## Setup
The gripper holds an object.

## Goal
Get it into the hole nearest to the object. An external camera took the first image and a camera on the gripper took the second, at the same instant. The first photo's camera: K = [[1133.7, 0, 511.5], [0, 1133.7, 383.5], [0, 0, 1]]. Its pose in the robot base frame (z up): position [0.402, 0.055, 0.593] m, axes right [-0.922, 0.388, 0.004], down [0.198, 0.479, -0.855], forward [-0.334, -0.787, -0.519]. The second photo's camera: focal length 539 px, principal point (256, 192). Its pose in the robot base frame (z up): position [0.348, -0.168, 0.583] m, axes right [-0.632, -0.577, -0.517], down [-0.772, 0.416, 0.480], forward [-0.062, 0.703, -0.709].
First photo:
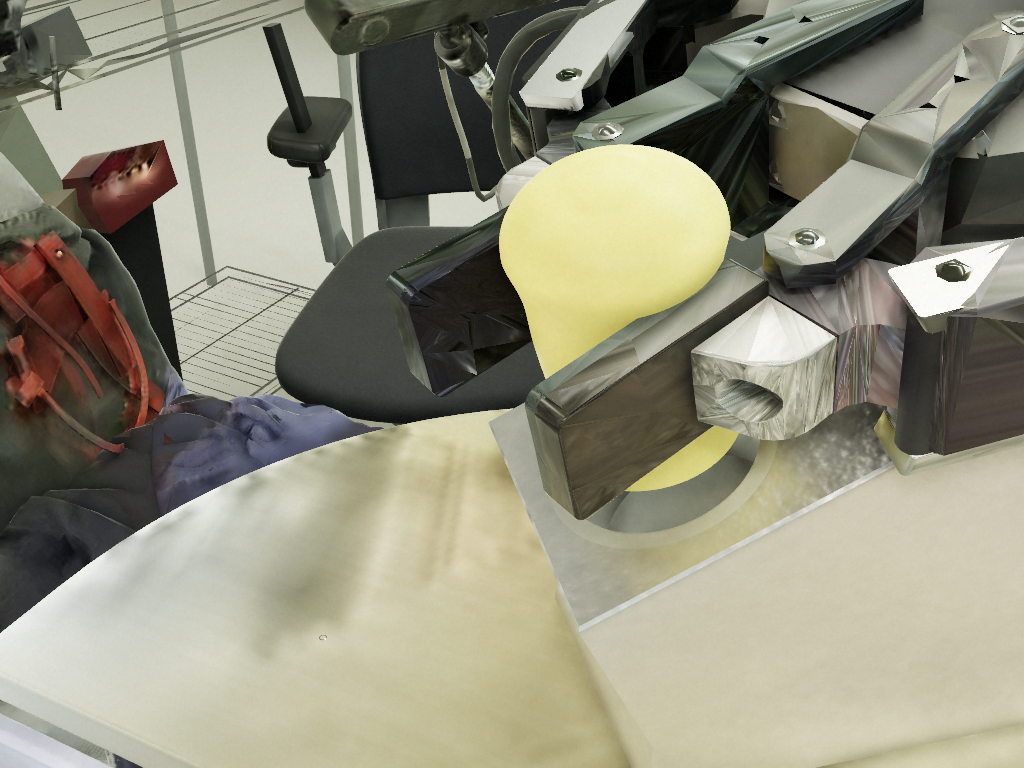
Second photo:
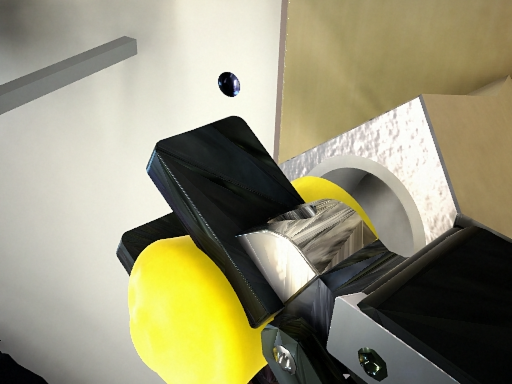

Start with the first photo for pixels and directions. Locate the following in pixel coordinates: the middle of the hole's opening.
(658, 451)
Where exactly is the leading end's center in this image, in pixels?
(640, 412)
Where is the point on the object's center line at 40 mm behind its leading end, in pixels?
(611, 226)
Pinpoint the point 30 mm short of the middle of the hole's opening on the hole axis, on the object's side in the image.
(598, 325)
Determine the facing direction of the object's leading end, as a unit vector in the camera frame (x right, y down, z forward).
[0.18, 0.68, 0.71]
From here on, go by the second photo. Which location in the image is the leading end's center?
(326, 245)
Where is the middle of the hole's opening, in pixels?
(350, 238)
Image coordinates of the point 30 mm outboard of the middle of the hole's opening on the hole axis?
(261, 261)
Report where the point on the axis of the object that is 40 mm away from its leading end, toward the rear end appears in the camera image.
(184, 322)
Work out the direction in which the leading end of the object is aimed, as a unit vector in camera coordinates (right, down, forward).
[0.76, -0.31, 0.57]
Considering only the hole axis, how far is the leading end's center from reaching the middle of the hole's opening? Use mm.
9.5 mm
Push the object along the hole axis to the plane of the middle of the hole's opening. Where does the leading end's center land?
(351, 238)
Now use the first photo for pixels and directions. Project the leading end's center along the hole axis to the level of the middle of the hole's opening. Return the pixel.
(658, 449)
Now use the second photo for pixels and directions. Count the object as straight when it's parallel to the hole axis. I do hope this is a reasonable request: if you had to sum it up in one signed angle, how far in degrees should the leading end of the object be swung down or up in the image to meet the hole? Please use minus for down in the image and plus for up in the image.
-11°
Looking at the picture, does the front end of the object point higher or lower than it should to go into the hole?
higher
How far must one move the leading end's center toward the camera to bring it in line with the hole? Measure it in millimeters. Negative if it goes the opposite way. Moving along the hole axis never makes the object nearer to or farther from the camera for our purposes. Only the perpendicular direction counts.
-0.5
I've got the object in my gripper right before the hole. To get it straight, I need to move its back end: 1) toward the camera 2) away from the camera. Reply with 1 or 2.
1
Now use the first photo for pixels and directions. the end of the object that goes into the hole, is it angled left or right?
left
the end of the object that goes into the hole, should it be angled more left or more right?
right
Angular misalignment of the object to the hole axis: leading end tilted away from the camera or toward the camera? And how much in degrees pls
away, 7°
